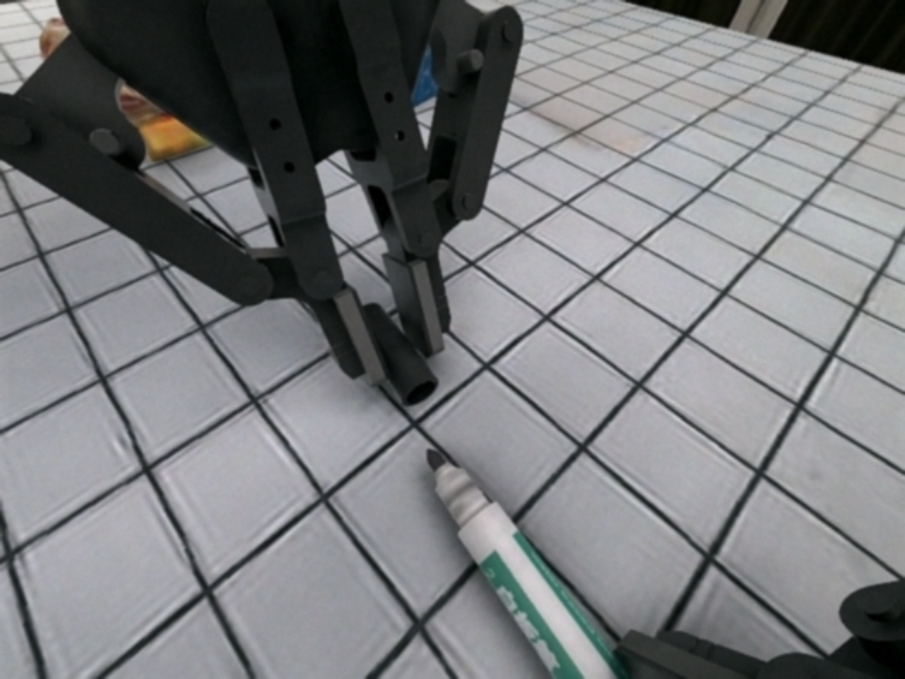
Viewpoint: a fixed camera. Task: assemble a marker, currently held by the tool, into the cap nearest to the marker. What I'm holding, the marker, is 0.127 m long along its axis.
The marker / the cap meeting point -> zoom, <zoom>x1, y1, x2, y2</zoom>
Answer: <zoom>280, 330, 500, 550</zoom>
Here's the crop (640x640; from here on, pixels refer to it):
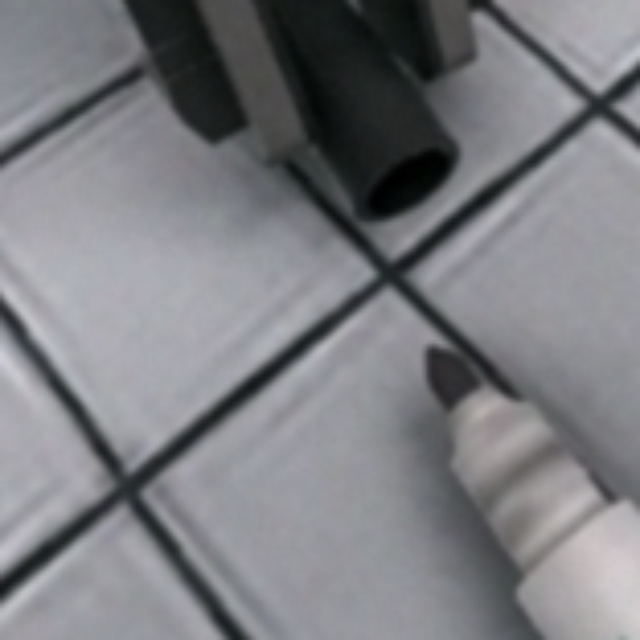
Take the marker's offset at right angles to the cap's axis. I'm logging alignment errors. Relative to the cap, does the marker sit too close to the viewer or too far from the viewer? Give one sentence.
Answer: It sits too close to the viewer.
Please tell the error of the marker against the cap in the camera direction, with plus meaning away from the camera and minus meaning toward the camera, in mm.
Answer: -2.8 mm
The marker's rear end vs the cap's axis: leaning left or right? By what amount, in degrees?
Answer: 3° right
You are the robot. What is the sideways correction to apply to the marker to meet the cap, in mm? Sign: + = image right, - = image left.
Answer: +8.8 mm
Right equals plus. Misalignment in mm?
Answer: -8.8 mm
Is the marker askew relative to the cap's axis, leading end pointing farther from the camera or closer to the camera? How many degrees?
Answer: 2° closer
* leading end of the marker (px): [428, 347]
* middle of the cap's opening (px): [409, 182]
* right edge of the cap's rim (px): [449, 154]
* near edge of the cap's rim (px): [398, 163]
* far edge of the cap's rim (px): [419, 199]
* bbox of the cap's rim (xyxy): [366, 148, 450, 214]
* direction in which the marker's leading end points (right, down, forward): [-0.60, -0.66, 0.45]
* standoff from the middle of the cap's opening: 19.9 mm
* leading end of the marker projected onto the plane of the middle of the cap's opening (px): [343, 214]
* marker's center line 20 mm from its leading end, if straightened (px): [528, 502]
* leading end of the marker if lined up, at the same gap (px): [496, 308]
